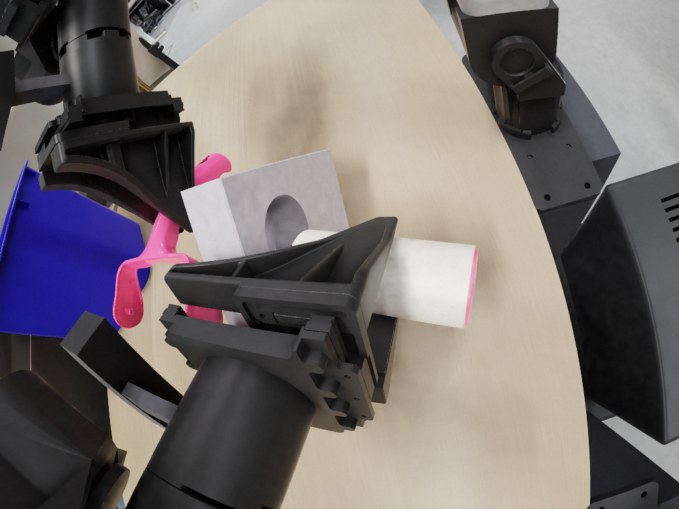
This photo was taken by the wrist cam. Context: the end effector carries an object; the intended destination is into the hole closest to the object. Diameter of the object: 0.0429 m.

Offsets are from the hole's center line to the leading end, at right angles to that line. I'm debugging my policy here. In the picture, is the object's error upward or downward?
Downward
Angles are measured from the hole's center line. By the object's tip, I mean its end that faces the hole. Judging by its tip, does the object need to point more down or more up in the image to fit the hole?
down
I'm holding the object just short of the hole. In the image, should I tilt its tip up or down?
Down
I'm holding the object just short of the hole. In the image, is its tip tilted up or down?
Up
